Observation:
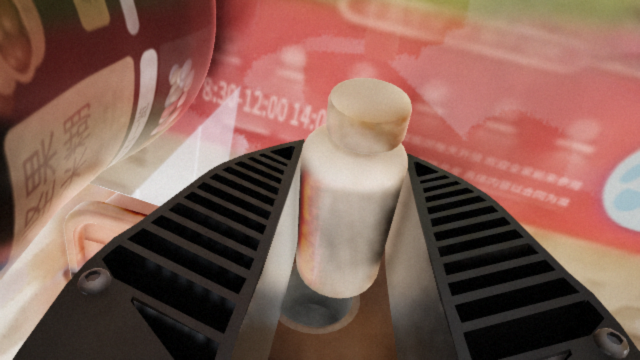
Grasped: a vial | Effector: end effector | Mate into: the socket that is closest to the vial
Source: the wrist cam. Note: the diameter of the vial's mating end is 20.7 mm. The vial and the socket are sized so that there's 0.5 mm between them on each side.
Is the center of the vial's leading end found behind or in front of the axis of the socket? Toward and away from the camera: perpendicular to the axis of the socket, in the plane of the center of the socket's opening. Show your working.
Leading end at [336, 265], socket at [313, 294]
Gap along the axis ≈ 14.8 mm
Pushed straight in, it lands at [330, 305]
Its miss has a component of 8.2 px toward the viewer
Scale that way ≈ 2.81 px/mm
Offset = 8.2 / 2.81 = 2.9 mm
Answer: In front

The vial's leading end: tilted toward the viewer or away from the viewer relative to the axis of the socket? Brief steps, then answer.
Leading end at [336, 265]
30 mm back along its center line: [351, 178]
If it were straight, that would be at [354, 162]
The difference has a component of 13.9 px toward the viewer
At about 2.42 px/mm, that's 13.9 / 2.42 = 5.7 mm
Its tail end leans asin(5.7 / 30) = 11° that way, so its leading end points away from the viewer
Answer: Away
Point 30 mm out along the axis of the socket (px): [325, 206]
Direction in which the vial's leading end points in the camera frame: [-0.07, 0.73, 0.68]
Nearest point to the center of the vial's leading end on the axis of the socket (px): [319, 254]
